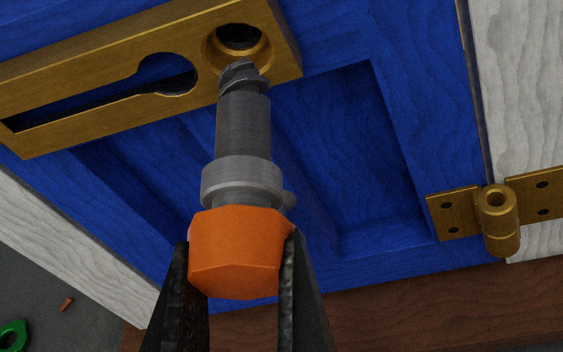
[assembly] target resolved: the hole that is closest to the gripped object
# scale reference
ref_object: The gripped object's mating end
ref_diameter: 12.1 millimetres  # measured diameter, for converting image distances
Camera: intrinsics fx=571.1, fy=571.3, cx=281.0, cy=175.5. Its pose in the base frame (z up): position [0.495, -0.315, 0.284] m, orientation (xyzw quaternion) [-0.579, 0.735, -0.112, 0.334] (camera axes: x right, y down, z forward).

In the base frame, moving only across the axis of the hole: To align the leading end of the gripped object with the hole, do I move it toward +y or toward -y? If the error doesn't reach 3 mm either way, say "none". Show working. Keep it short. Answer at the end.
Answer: Move to the right ≈ -1.7 mm, along [-0.08, -0.90, -0.43]
Move further from the camera ≈ 9.5 mm, along [0.04, 0.43, -0.90]
y: -1.7 × -0.9 + 9.5 × 0.43 = 5.6 mm
Answer: +y
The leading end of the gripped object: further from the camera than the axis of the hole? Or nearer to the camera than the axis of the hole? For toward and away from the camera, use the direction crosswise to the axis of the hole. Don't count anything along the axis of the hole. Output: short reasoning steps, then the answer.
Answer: Leading end at (244, 58), hole at (238, 51)
Gap along the axis ≈ 13.2 mm
Pushed straight in, it lands at (245, 22)
Its miss has a component of 29.2 px nearer to the camera
Scale that way ≈ 3.08 px/mm
Offset = 29.2 / 3.08 = 9.5 mm
Answer: Nearer
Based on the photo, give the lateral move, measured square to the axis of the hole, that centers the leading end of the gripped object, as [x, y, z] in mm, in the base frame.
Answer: [0.5, 5.6, -7.8]
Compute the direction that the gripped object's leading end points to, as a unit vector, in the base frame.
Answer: [0.98, -0.15, 0.12]
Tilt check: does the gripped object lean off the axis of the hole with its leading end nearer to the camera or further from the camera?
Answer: Nearer
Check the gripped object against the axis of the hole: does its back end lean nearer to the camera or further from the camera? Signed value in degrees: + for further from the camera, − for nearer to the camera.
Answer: 8
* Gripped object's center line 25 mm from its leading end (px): (242, 148)
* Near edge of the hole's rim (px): (238, 24)
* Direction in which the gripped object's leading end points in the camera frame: [-0.01, -0.87, 0.48]
